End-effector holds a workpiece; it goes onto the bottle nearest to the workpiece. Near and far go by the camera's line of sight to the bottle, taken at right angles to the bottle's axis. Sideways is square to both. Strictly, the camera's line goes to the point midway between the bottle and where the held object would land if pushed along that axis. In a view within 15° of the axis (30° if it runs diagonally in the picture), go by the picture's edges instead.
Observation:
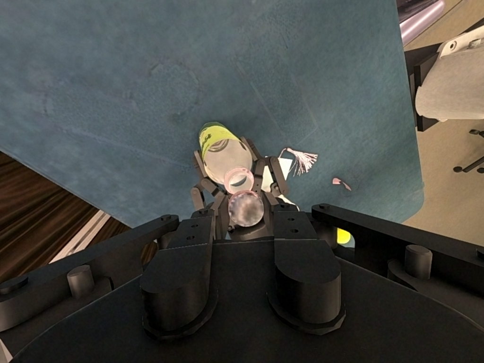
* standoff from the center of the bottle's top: 33.1 mm

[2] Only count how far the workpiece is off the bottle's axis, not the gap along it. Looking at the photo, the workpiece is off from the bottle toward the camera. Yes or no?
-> No
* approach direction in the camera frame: [-0.21, -0.42, 0.88]

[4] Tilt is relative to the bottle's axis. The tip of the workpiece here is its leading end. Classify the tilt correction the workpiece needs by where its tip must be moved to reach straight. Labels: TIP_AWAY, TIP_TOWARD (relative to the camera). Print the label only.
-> TIP_TOWARD

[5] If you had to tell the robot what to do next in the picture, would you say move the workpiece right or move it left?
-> I'd say move it right.

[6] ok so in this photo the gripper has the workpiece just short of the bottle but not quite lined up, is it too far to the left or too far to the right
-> too far to the left
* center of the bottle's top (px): (241, 184)
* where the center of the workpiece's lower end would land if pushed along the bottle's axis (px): (238, 188)
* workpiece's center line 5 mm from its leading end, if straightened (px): (247, 210)

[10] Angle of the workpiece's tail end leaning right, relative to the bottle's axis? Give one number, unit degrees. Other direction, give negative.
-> -7
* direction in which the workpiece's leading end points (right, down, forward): [0.02, -0.17, 0.98]
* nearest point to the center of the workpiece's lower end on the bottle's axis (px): (249, 202)
